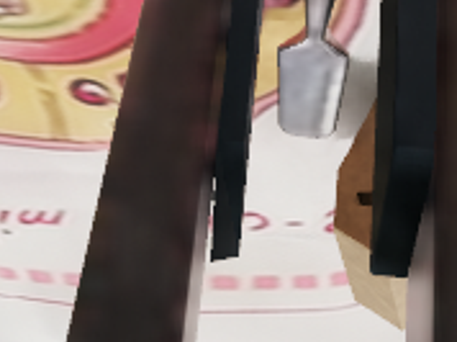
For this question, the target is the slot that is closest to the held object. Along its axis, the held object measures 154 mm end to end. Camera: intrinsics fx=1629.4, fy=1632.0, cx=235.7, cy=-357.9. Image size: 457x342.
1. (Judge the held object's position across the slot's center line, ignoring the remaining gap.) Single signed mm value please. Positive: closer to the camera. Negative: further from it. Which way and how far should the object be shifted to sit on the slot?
5.1
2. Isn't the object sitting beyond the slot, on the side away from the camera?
Yes
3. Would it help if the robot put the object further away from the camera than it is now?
No
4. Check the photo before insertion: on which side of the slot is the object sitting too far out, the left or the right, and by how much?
The left, 7.8 mm
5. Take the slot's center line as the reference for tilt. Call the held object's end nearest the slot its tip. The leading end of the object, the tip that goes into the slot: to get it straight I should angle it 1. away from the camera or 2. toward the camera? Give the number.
2
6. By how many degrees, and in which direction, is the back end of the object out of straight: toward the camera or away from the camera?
3°, toward the camera
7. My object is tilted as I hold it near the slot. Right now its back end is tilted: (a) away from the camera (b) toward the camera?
b
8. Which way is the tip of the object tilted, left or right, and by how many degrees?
Left, 10 degrees
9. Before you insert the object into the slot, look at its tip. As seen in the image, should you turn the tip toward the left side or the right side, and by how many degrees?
The right side, 10 degrees
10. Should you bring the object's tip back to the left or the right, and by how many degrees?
The right, 10°
